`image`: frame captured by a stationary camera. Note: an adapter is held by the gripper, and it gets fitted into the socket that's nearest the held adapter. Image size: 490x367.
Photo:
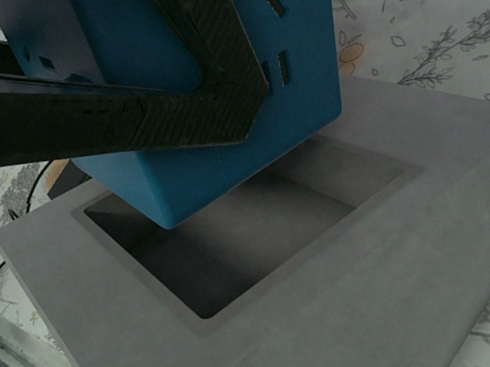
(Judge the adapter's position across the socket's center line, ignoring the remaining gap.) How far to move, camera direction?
19.6 mm toward the camera.

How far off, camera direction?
19.6 mm too far from the camera.

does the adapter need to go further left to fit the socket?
no
